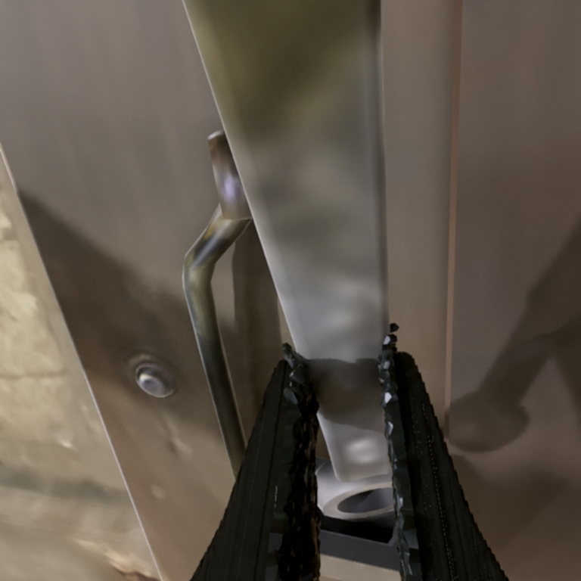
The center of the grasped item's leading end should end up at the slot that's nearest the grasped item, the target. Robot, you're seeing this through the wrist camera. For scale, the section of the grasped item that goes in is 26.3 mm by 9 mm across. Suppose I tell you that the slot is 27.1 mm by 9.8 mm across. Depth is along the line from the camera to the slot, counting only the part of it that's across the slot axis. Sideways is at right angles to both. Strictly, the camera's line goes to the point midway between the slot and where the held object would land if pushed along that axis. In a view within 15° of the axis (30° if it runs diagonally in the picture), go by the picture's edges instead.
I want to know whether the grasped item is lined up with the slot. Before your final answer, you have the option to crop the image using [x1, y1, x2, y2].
[230, 291, 520, 581]
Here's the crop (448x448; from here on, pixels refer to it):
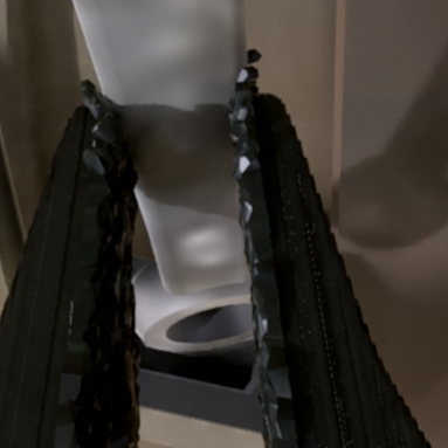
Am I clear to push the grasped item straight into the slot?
No. Swing the grasped item's rear end 3 degrees to the left, pivoting on its leading end. Turn it 24 degrees clockwise, as seen from its rear end. Shift the grasped item 8 mm to the left and 4 mm away from the viewer. Then slide it straight in.
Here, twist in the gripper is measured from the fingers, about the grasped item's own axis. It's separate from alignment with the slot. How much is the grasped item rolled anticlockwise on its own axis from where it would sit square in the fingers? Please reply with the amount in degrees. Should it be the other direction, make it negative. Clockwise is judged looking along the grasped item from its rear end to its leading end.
11
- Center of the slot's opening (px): (181, 349)
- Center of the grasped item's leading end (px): (217, 320)
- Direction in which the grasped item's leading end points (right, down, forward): [0.15, 0.55, 0.82]
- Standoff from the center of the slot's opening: 19 mm
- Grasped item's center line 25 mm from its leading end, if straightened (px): (198, 274)
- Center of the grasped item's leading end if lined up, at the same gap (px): (165, 321)
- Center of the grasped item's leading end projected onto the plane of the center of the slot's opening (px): (228, 348)
